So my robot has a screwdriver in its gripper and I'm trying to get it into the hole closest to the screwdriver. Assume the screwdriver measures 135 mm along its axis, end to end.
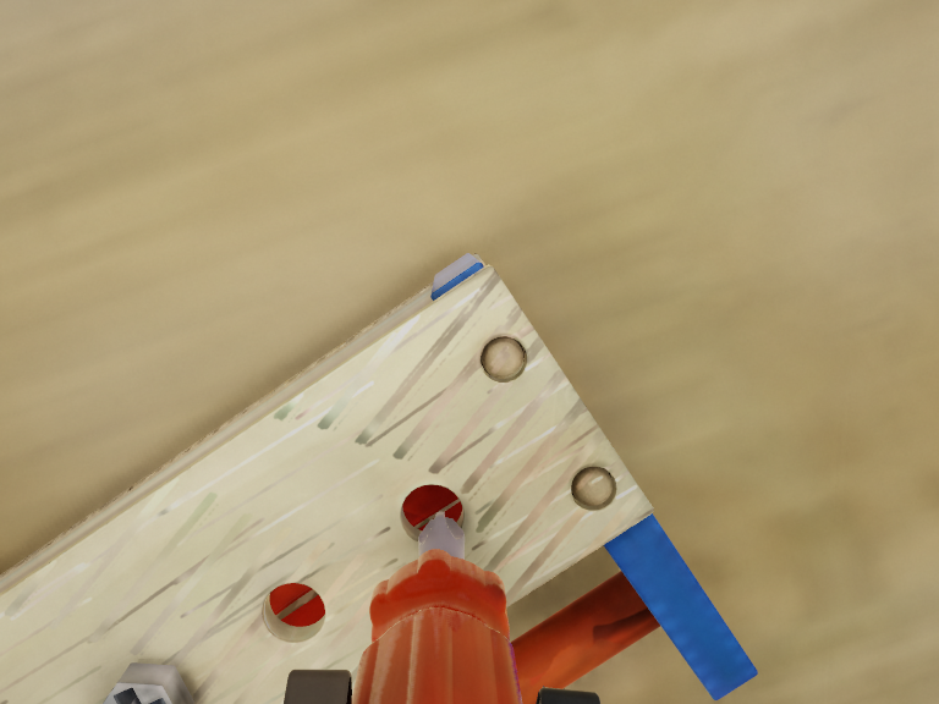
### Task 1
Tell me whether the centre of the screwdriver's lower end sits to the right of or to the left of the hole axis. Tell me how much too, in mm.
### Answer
2 mm right

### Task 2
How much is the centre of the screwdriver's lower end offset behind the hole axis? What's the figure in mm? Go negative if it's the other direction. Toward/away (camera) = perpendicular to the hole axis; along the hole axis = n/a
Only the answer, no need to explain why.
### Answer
2

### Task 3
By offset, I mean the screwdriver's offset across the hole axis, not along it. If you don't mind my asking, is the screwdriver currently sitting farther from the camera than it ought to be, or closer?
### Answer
farther
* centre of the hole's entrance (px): (432, 515)
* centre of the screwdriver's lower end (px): (441, 521)
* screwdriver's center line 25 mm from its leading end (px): (441, 558)
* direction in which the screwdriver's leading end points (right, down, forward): [-0.03, -0.13, 0.99]
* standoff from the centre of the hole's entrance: 0 mm
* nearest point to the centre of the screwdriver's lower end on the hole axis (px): (432, 515)
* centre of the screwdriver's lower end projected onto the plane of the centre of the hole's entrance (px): (441, 521)
